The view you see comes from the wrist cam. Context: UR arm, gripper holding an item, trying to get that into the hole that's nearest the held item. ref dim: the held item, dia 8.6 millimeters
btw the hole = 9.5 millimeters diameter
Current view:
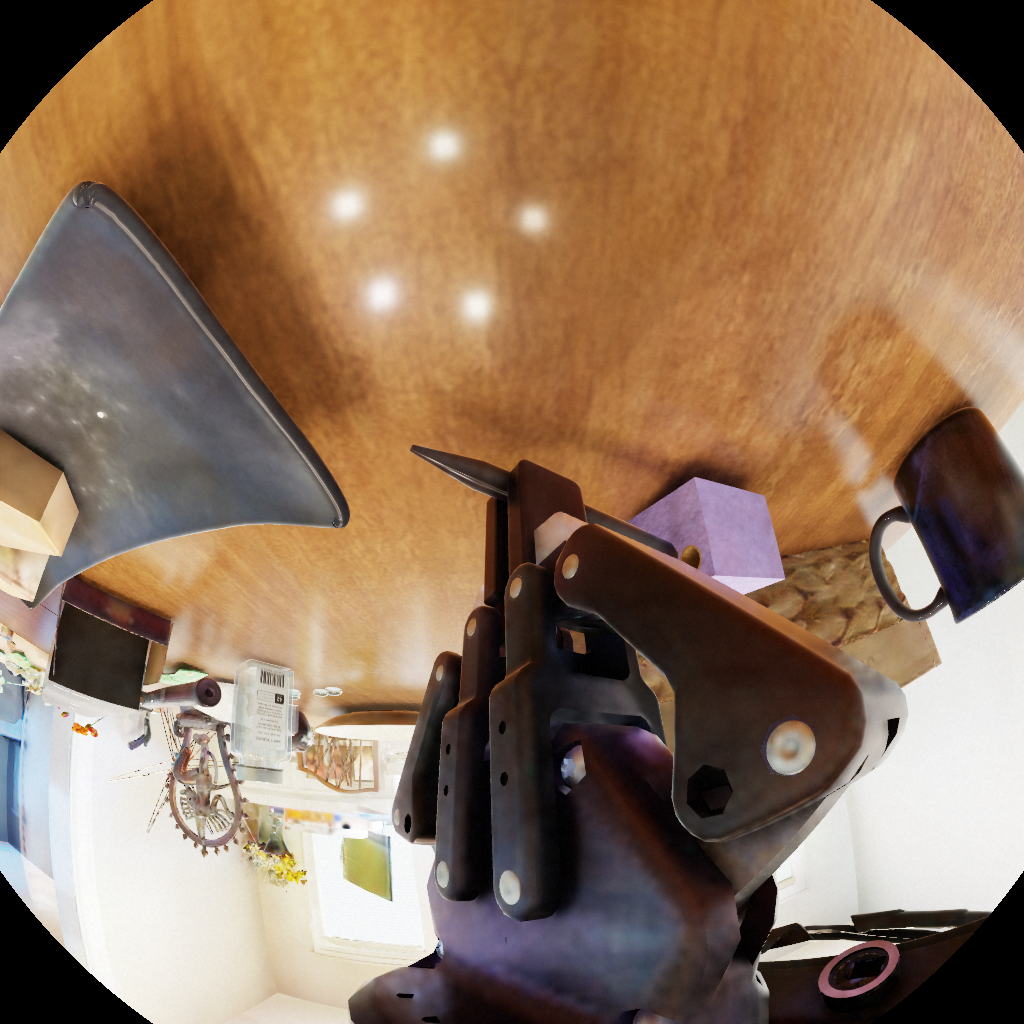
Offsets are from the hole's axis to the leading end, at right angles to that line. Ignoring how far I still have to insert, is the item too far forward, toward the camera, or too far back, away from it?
It's too far back.

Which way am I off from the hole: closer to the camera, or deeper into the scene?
Deeper into the scene.

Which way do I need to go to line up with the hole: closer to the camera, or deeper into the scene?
Closer to the camera.

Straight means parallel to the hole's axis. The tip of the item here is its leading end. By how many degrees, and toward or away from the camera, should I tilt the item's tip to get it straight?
3 degrees, toward the camera.

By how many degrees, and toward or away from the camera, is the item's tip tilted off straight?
3 degrees, away from the camera.

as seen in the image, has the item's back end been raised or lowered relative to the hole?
it's been raised.

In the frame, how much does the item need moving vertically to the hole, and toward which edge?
1.0 mm, toward the bottom edge
